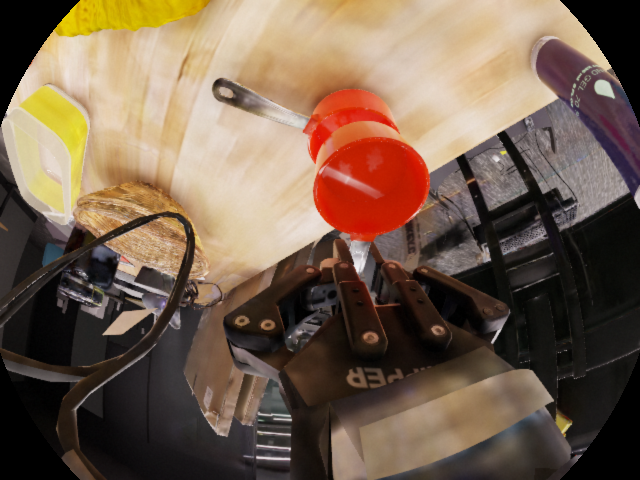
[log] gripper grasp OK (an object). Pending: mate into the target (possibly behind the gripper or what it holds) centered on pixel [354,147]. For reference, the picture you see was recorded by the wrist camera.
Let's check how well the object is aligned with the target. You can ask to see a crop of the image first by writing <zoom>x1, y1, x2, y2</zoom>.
<zoom>250, 0, 500, 250</zoom>
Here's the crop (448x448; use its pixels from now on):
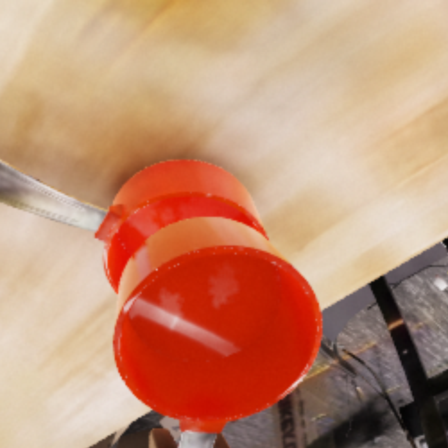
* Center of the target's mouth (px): [187, 264]
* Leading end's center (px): [204, 295]
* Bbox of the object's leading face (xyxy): [118, 215, 284, 363]
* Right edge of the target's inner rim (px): [267, 260]
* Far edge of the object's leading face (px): [211, 362]
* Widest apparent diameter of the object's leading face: 167 px
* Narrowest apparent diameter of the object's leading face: 145 px
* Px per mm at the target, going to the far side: 1.8
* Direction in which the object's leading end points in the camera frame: [-0.02, -0.71, 0.70]
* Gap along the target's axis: 34.6 mm
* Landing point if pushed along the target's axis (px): [197, 238]
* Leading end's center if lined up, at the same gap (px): [192, 322]
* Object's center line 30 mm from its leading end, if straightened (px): [211, 363]

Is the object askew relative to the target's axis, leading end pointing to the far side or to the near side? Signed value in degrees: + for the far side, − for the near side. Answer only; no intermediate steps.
15

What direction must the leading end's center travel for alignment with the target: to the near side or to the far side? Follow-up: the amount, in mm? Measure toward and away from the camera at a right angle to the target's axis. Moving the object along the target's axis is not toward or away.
Far side, 13.6 mm

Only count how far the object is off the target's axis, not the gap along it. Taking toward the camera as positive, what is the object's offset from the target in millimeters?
13.6 mm

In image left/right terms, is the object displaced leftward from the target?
No

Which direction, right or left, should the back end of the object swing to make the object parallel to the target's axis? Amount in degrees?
Left, 6°

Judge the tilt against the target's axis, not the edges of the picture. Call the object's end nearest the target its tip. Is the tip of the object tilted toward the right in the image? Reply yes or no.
no
